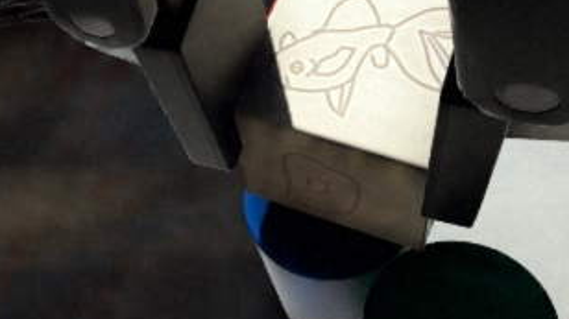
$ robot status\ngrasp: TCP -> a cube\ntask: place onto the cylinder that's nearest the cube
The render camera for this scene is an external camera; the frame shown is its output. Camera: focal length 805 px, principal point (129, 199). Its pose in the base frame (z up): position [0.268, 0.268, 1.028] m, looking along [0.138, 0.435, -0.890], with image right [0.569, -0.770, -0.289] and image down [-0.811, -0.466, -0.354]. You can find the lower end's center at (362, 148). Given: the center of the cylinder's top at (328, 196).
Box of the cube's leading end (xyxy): [247, 57, 481, 253]
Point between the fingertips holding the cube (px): (344, 129)
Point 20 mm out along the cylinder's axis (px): (319, 150)
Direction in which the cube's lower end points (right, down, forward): [0.26, 0.41, 0.88]
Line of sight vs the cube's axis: 28°
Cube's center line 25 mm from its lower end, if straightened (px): (357, 77)
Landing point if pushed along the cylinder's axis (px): (363, 153)
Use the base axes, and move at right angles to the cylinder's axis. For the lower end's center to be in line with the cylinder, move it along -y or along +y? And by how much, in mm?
+y, 1 mm
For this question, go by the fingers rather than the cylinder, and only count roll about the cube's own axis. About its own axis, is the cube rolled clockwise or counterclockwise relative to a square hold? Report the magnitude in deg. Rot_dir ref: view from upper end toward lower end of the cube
Clockwise, 5°
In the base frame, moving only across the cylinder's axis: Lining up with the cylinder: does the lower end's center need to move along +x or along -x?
-x
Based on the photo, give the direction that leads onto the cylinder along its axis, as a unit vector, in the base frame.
[0.00, 0.00, -1.00]
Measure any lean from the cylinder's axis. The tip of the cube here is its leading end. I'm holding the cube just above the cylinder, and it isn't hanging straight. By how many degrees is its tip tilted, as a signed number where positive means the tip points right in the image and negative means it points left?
-2°
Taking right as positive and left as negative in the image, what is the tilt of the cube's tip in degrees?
-2°
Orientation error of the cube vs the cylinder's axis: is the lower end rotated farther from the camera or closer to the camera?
Closer
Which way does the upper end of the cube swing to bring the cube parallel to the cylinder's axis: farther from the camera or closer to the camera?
Closer
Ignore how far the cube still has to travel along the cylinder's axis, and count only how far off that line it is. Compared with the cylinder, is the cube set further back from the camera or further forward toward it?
Further back
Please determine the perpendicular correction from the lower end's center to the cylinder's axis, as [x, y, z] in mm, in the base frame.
[-9.9, 0.9, 0.0]
